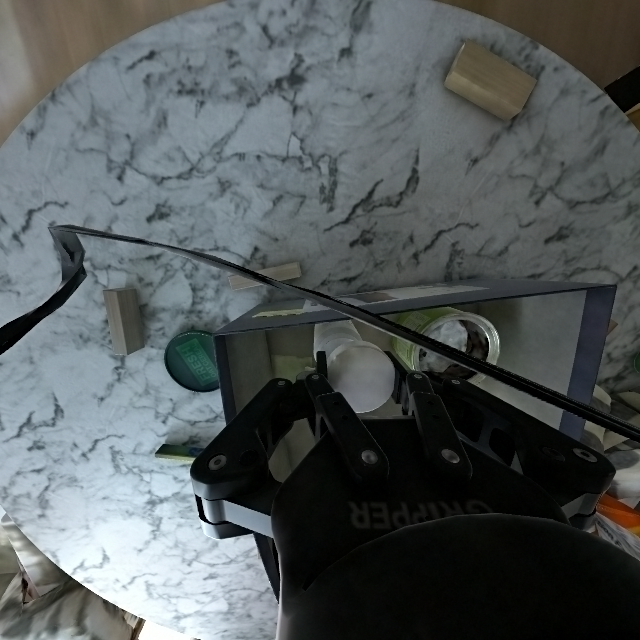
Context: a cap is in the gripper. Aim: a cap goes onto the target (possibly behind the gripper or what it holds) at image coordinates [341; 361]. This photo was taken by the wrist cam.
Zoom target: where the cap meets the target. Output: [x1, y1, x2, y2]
[260, 270, 400, 410]
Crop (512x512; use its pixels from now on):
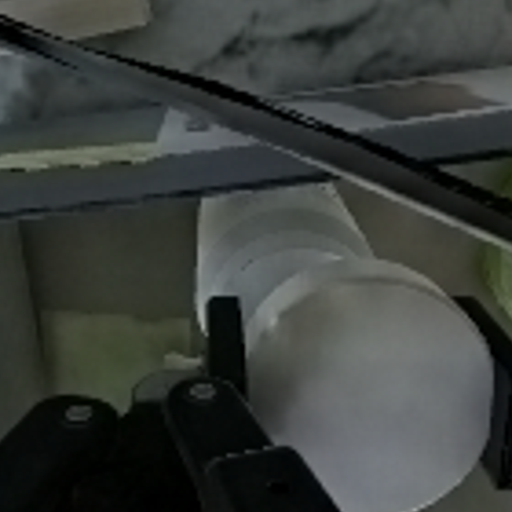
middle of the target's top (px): (298, 333)
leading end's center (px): (354, 374)
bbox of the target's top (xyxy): [208, 247, 389, 414]
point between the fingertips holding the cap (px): (336, 332)
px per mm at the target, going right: 4.5
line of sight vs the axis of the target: 26.8°
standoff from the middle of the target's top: 23.3 mm
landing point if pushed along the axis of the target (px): (335, 321)
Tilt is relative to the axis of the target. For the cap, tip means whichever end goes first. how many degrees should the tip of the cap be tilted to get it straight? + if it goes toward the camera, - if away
+5.0°
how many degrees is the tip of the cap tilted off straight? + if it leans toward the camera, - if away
-5.0°
